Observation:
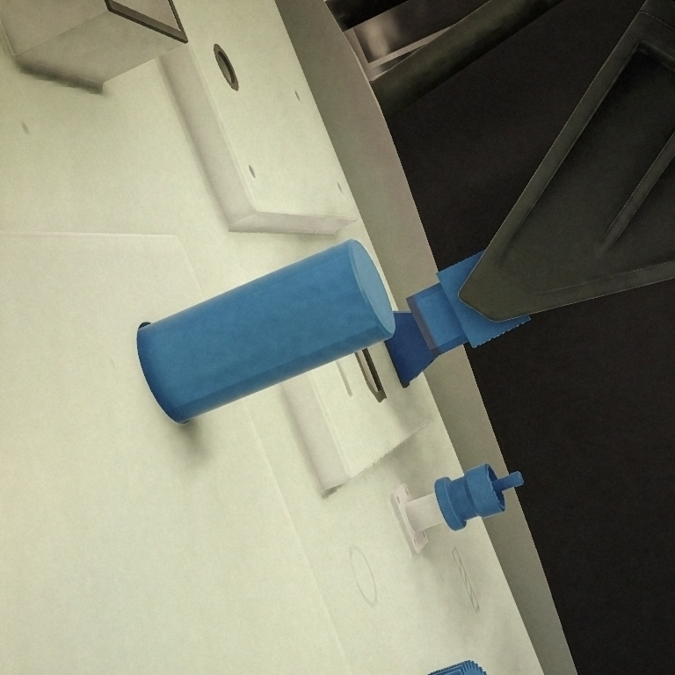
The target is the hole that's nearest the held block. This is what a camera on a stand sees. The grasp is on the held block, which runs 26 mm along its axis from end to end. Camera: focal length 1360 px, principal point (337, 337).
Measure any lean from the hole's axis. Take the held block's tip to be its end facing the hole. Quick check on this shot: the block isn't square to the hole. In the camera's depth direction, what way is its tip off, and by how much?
Toward the camera, 5°
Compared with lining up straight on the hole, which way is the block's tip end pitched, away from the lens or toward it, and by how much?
Toward the lens, 5°
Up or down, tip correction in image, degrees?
Up 4°
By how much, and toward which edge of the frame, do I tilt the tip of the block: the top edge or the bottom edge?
4° toward the top edge
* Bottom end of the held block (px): (420, 327)
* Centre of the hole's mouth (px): (364, 359)
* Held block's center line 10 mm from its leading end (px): (455, 310)
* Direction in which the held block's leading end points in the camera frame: [-0.88, 0.44, 0.16]
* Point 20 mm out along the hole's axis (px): (434, 331)
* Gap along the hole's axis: 17.1 mm
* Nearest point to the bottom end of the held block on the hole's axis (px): (424, 335)
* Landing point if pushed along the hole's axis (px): (361, 351)
